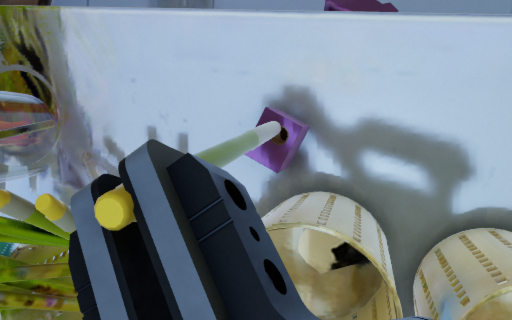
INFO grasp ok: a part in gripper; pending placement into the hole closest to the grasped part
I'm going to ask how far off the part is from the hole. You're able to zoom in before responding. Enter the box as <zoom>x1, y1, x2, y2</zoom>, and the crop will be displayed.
<zoom>220, 60, 320, 160</zoom>
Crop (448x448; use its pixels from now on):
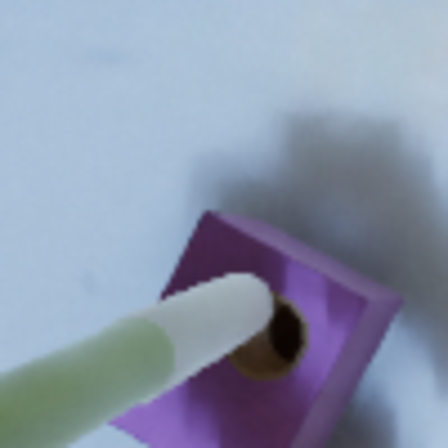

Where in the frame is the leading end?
(243, 303)

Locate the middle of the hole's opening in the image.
(265, 336)

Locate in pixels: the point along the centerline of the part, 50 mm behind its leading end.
(160, 346)

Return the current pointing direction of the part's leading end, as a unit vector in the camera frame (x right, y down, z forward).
[0.19, -0.14, 0.97]

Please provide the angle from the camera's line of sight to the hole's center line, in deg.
10°

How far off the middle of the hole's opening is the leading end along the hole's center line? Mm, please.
Hard to tell when looking along the axis: probably 0 to 17 mm. A look from the side would help.

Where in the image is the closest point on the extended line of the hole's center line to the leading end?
(252, 337)

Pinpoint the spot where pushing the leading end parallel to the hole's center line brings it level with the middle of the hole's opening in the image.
(256, 303)

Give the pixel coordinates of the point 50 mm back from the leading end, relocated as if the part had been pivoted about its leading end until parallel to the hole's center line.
(143, 307)

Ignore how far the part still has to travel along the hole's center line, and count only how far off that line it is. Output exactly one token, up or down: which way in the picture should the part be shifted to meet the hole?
down

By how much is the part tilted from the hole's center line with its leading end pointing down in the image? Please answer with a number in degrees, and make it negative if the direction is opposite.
-4

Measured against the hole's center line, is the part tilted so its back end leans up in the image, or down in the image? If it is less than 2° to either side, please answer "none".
Down
